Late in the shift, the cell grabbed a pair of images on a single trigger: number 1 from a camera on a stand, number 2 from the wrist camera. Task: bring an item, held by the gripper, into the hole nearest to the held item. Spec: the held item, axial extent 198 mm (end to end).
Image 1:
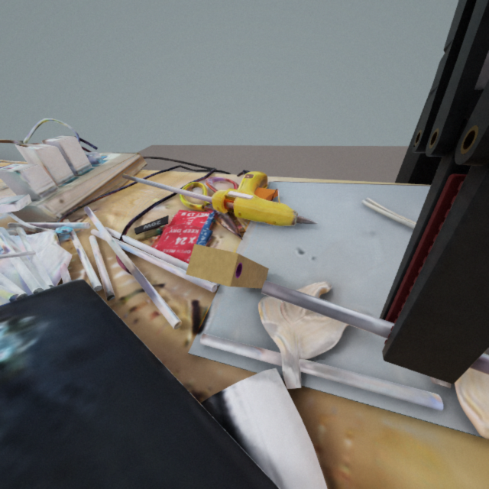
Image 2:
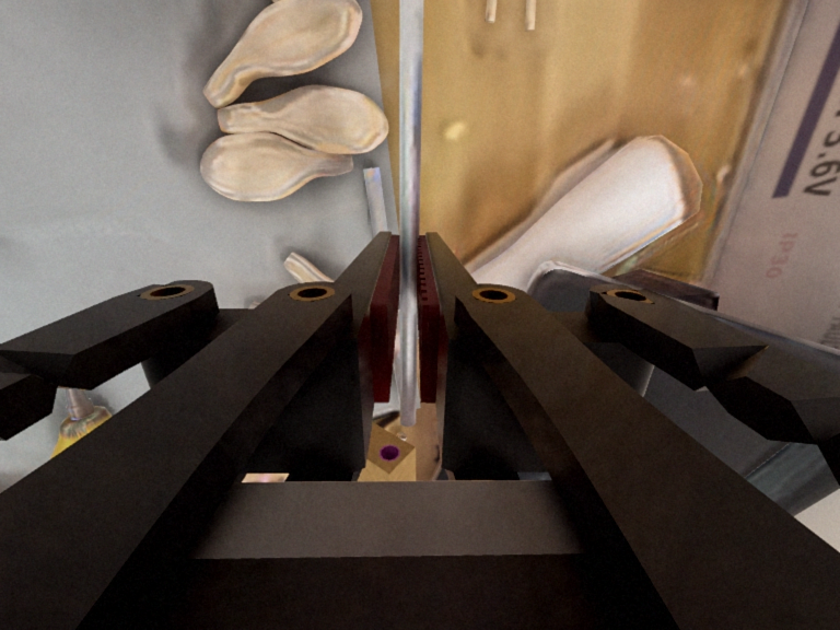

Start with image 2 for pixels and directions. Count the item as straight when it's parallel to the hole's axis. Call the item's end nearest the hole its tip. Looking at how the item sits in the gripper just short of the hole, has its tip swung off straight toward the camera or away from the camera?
Its tip has swung 5° toward the camera.
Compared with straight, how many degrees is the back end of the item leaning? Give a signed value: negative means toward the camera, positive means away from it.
+5°
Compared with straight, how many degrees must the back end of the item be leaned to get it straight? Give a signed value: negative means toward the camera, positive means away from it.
-5°
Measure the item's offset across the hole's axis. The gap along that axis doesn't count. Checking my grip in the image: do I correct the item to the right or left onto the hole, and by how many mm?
Left, 8 mm
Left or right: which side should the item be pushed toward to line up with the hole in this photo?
left
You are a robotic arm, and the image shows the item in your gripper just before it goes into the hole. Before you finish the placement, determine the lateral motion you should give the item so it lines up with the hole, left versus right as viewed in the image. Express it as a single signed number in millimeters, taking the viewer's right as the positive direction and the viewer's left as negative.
-8 mm
